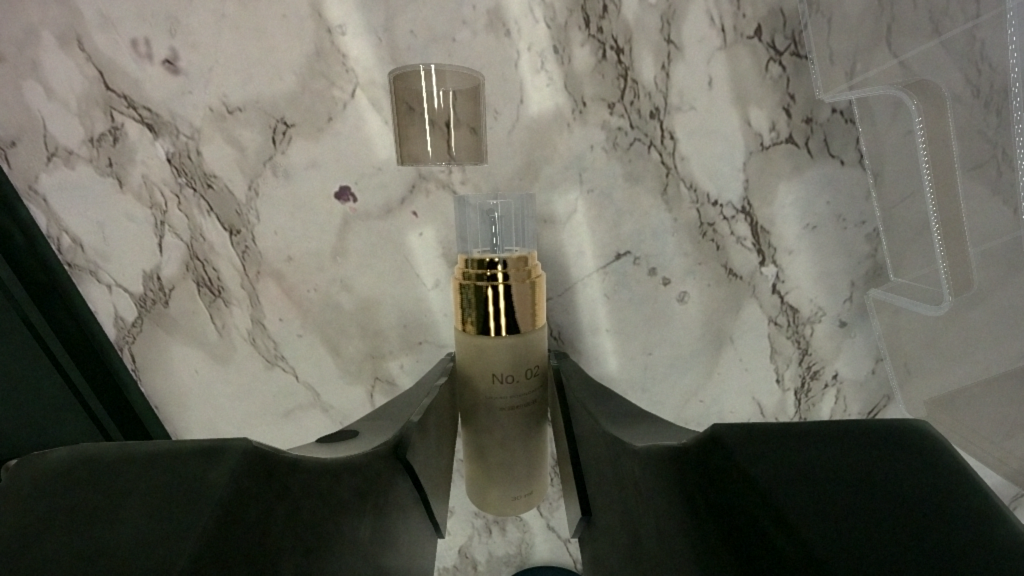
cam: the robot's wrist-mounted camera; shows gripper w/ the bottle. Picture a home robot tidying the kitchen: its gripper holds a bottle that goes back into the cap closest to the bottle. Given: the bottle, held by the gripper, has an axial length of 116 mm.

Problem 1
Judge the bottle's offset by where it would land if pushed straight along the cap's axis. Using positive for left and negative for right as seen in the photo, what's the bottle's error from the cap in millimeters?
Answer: -17.6 mm
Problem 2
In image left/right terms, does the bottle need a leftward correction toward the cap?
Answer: Yes
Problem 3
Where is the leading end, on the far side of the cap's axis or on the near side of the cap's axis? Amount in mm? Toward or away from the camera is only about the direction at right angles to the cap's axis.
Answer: Hard to tell from this view: probably between 22.0 mm to the near side and 1.0 mm to the far side. A closer look or another angle would help.
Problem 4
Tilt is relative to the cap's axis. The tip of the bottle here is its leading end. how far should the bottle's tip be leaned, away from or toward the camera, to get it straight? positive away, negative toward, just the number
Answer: -5°
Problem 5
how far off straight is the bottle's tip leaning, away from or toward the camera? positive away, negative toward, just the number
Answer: +5°
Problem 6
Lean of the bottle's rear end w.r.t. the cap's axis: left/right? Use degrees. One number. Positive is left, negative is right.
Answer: 0
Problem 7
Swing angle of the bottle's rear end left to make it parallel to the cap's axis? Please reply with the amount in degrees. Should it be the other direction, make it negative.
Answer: 0
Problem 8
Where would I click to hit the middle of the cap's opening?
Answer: (443,166)
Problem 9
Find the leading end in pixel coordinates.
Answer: (494,193)
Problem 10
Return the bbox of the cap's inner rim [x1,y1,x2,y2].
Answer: [400, 164, 485, 167]
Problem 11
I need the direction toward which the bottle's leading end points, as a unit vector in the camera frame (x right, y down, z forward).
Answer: [-0.03, -0.97, -0.22]
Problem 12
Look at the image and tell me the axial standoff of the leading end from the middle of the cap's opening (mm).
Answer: 9.5
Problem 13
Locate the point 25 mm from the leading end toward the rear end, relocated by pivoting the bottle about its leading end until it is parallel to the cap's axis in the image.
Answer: (496,265)
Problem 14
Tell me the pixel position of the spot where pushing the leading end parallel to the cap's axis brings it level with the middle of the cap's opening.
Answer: (493,164)
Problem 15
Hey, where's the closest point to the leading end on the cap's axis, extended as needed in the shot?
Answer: (445,192)
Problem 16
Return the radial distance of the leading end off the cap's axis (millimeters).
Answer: 24.0
